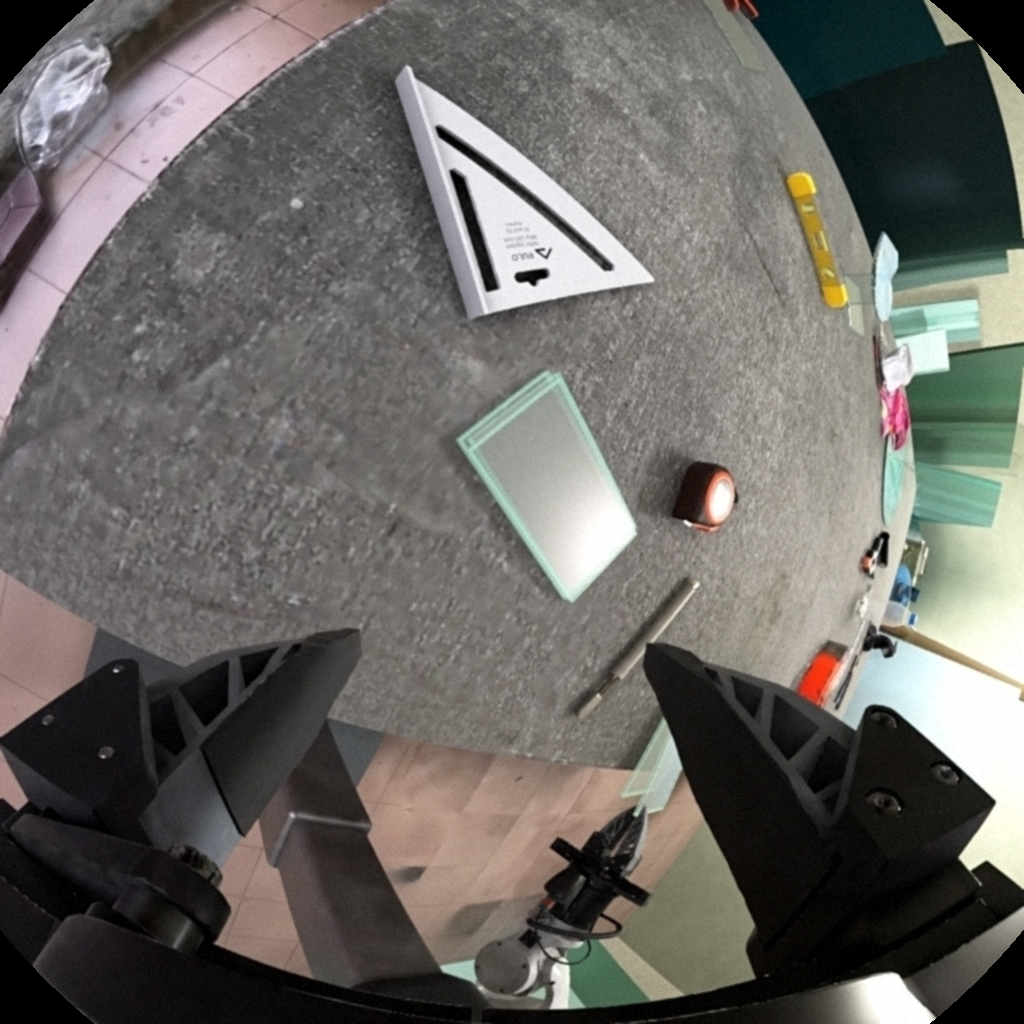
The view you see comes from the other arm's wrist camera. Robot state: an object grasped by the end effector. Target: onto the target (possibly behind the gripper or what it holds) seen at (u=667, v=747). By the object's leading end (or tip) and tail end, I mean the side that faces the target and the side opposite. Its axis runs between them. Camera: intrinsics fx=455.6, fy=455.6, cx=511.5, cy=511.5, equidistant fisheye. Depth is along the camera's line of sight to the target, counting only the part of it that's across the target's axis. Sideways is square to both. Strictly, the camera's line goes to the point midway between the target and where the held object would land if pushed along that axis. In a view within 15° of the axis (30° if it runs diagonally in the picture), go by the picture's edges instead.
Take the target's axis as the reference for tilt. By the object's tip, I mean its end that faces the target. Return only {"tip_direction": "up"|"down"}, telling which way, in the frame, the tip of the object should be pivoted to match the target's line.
{"tip_direction": "up"}
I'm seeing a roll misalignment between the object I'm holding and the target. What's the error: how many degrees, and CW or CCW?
3° CW
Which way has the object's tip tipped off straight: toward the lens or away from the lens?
Toward the lens, by 4°.
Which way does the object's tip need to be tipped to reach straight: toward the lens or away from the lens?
Away from the lens, by 4°.
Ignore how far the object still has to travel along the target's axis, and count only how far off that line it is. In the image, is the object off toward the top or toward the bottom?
Bottom
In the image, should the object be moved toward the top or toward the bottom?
Top
